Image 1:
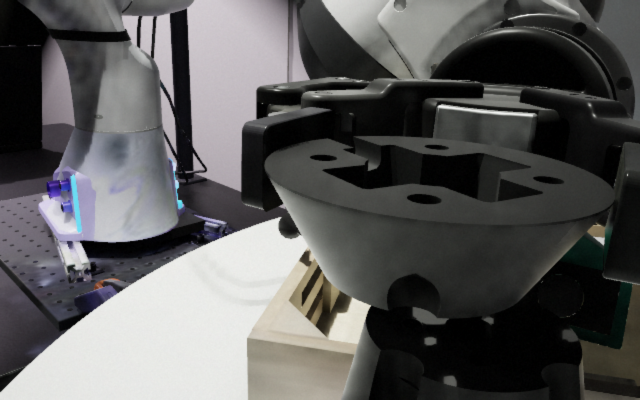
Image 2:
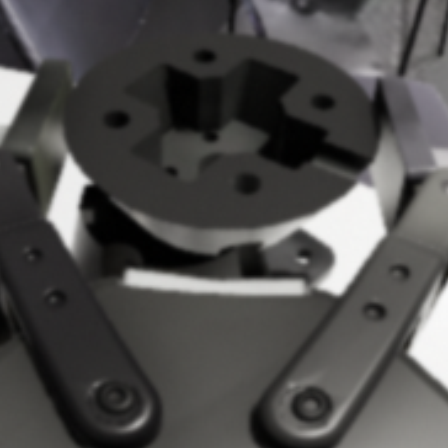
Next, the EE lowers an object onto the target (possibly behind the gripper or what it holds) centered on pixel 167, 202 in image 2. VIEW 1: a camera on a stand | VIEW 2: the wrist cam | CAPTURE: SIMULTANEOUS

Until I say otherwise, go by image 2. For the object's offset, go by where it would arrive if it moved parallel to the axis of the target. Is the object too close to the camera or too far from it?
Too close
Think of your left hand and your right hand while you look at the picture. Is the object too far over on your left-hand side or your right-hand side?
It's too far over on the right-hand side.
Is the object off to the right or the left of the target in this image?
The right
